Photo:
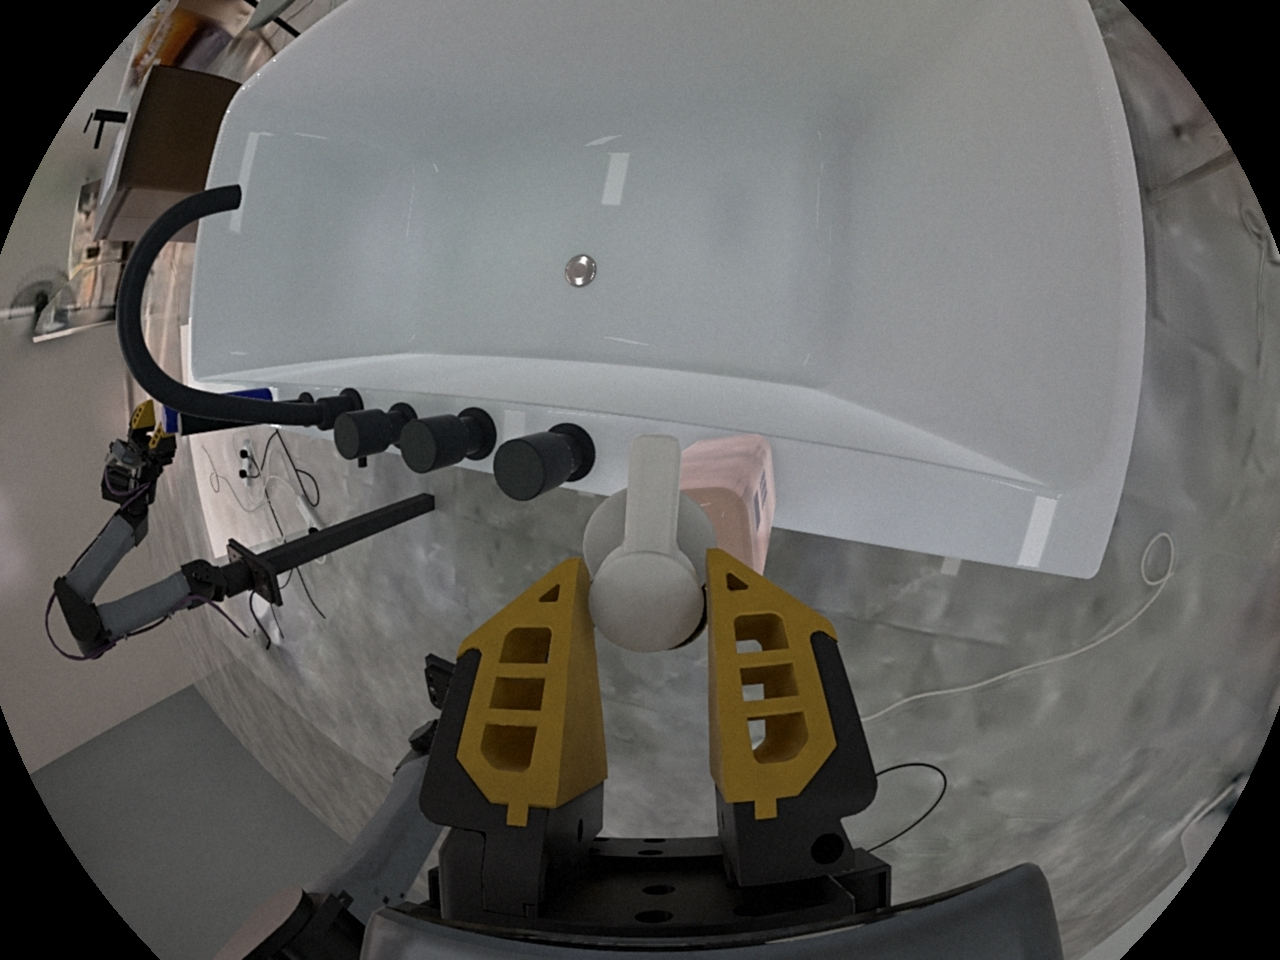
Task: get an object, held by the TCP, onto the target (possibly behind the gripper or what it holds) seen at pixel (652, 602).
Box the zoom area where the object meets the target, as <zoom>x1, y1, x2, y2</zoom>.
<zoom>390, 290, 840, 740</zoom>
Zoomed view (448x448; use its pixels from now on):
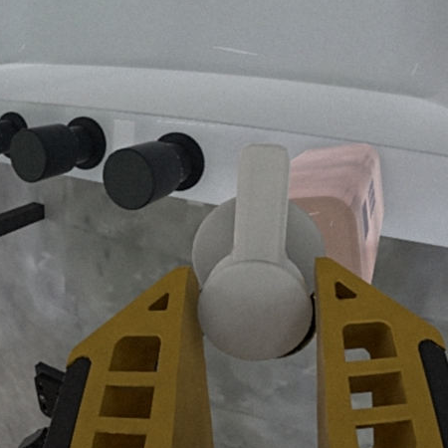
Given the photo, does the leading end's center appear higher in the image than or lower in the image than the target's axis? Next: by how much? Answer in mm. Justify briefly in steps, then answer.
Leading end at (258, 257), target at (261, 310)
Gap along the axis ≈ 8.0 mm
Pushed straight on, it lands at (266, 248)
Its miss has a component of 62.5 px toward the top of the picture
Scale that way ≈ 2.67 px/mm
Offset = 62.5 / 2.67 = 23.4 mm
Answer: higher, 23.4 mm
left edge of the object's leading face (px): (192, 255)
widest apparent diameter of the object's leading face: 132 px
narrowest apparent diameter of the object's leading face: 122 px
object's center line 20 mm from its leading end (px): (256, 283)
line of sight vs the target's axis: 32°
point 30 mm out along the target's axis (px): (231, 355)
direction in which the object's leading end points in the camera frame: [0.05, -0.23, 0.97]
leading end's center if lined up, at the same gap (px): (254, 321)
